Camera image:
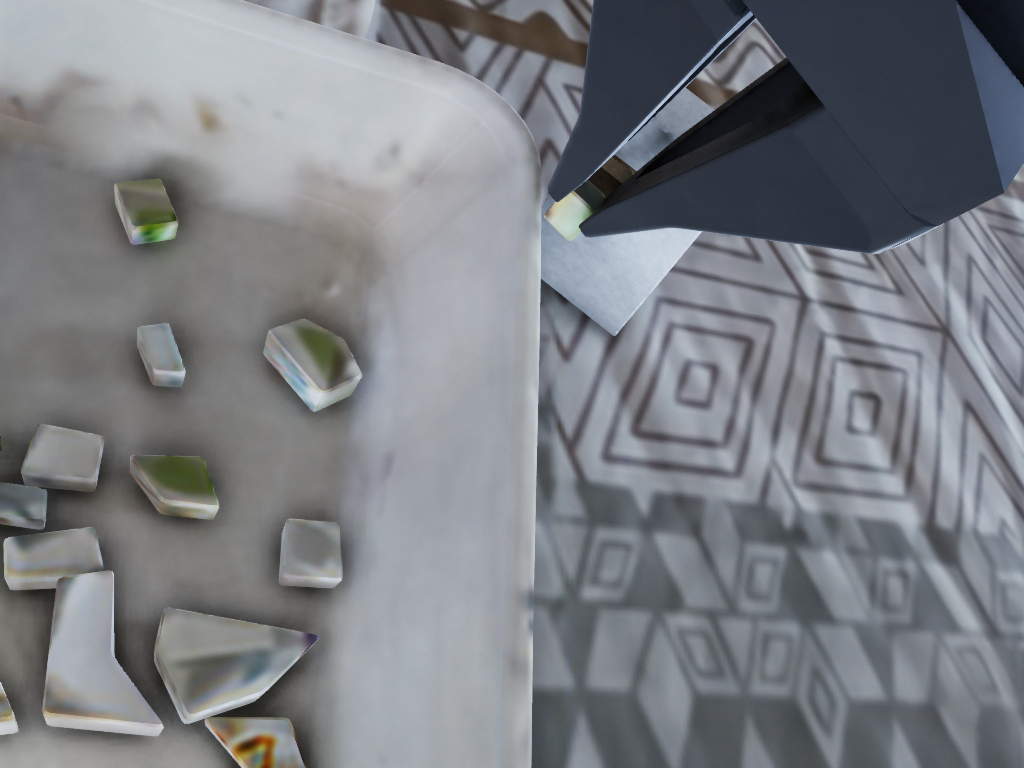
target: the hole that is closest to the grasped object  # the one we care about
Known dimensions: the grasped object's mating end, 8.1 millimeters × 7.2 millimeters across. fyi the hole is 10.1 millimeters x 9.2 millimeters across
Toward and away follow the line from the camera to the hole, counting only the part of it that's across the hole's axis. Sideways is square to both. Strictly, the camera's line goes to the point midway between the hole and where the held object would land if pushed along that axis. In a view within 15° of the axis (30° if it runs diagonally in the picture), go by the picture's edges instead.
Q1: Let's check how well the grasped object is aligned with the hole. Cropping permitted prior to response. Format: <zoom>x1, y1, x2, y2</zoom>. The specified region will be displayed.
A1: <zoom>500, 70, 700, 270</zoom>
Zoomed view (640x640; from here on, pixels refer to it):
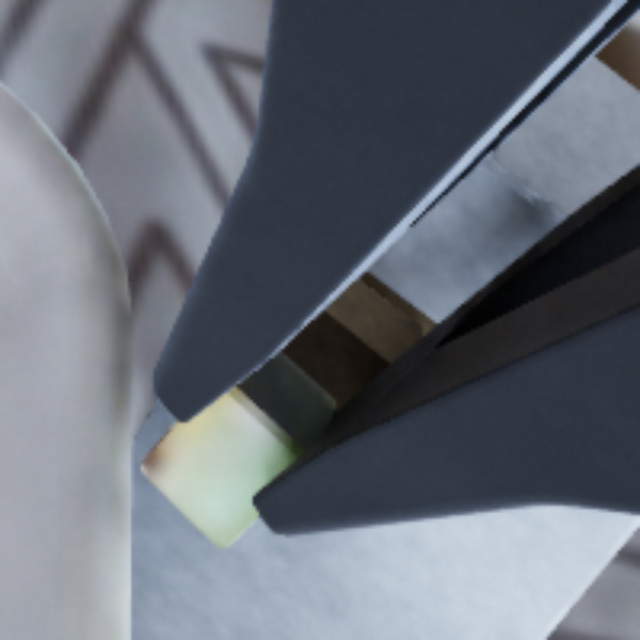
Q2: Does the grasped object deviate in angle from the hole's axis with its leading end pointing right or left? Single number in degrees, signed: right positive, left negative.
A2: -2
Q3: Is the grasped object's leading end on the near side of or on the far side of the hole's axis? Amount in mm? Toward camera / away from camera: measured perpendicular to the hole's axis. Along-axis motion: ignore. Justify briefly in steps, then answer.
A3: Leading end at (262, 414), hole at (337, 339)
Gap along the axis ≈ 13.8 mm
Pushed straight in, it lands at (360, 314)
Its miss has a component of 33.8 px to the near side
Scale that way ≈ 12.04 px/mm
Offset = 33.8 / 12.04 = 2.8 mm
Answer: near side, 2.8 mm
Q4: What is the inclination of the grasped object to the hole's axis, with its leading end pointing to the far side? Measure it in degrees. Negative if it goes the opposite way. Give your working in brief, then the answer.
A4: If it were straight, the grasped object would be seen about 41° from end-on
It's seen about 18° from end-on
Its rear end leans 41 - 18 = 23° to the near side, so its leading end points to the far side
Answer: 23
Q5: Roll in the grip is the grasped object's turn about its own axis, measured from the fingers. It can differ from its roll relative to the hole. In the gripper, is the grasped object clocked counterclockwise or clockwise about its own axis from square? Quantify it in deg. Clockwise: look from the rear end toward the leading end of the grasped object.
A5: counterclockwise, 7°
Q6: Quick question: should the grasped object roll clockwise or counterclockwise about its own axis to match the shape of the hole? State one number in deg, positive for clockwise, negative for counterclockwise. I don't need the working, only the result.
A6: -8
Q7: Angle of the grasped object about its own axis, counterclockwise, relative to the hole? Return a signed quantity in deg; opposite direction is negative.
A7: -8
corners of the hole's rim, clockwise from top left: (316, 243), (426, 329), (357, 430), (252, 348)
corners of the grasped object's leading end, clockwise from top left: (267, 333), (342, 403), (257, 493), (184, 425)
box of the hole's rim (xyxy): [252, 243, 426, 430]
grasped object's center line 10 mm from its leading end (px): (231, 455)
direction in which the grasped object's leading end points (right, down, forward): [0.25, -0.42, 0.87]
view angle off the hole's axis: 39°
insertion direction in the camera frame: [0.52, -0.61, 0.61]
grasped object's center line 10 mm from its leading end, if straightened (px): (186, 493)
